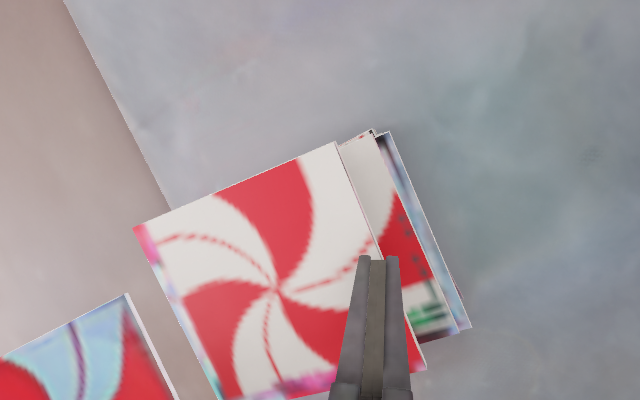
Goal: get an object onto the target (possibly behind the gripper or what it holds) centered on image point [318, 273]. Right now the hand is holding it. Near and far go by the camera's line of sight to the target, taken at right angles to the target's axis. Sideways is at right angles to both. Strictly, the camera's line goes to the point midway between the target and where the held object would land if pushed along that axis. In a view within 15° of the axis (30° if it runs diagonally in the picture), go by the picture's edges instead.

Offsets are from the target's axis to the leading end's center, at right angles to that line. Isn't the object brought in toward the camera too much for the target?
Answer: No
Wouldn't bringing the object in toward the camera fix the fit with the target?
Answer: Yes
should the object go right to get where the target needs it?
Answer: yes
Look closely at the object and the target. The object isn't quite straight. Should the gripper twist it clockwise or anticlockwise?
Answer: anticlockwise
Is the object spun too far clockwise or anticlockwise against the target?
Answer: clockwise
